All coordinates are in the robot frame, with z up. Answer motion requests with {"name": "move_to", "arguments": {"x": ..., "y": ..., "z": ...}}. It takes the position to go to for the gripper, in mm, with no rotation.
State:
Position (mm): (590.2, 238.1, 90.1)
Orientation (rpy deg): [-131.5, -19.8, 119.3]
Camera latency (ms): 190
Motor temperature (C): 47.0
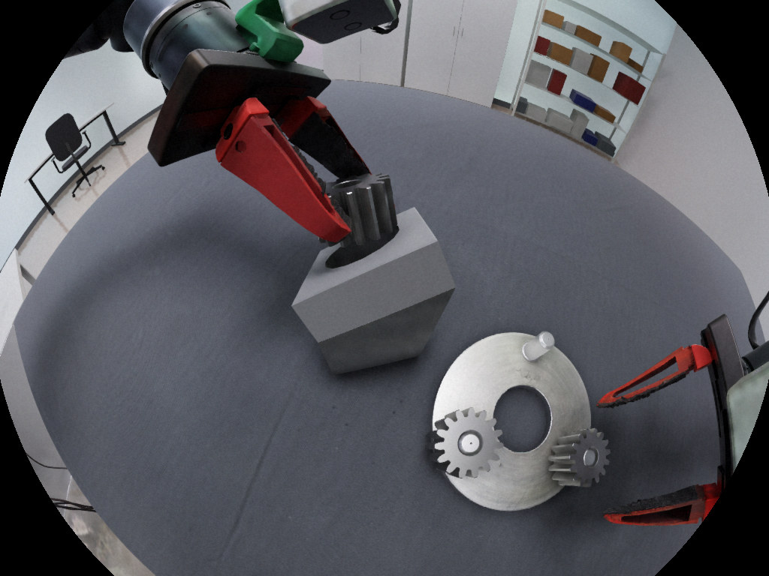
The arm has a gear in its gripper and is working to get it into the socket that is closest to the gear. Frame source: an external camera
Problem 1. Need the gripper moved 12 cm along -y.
{"name": "move_to", "arguments": {"x": 590.2, "y": 118.1, "z": 90.1}}
